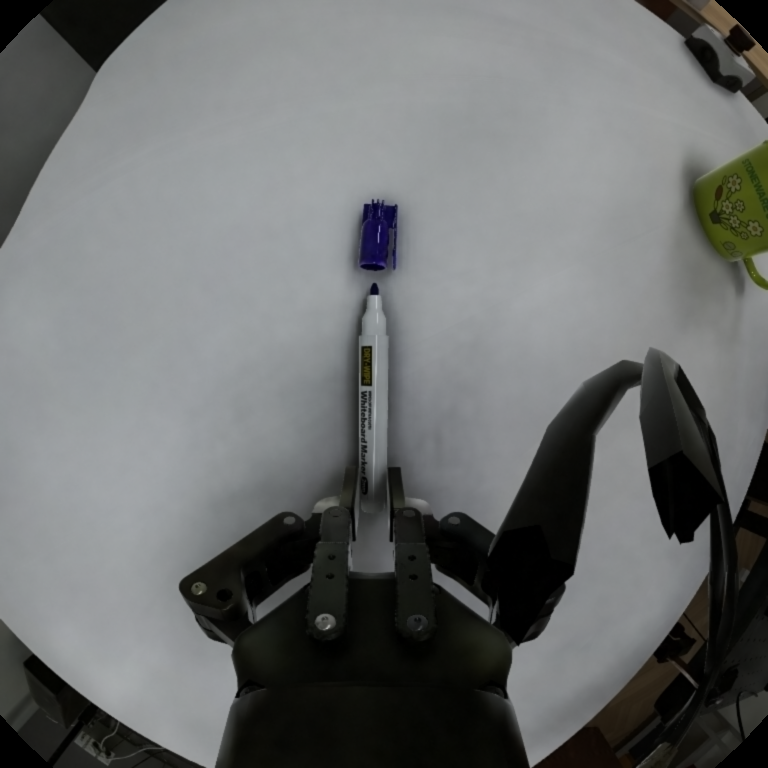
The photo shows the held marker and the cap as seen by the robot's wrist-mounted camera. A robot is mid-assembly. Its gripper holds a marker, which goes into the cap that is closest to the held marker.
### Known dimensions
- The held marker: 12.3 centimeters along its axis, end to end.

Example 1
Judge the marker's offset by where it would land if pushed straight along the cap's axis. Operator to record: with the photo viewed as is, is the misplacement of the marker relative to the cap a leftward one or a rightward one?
Rightward

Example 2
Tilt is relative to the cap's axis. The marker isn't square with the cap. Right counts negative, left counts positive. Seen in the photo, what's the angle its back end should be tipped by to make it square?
3.7°

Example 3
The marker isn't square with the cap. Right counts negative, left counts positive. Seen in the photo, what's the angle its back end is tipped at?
-3.7°

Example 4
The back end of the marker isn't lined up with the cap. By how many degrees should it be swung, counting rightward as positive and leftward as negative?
-3.7°
